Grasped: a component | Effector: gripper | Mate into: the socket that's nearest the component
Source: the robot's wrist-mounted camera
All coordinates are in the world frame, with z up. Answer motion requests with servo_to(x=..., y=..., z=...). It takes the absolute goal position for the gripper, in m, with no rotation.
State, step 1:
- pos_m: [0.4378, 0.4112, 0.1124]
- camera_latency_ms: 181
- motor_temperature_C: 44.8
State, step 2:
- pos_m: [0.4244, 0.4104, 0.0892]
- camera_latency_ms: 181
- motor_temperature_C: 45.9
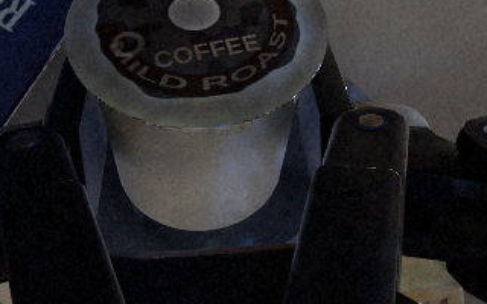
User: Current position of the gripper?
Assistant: [0.4244, 0.4104, 0.0892]
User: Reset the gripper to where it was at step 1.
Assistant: servo_to(x=0.4378, y=0.4112, z=0.1124)
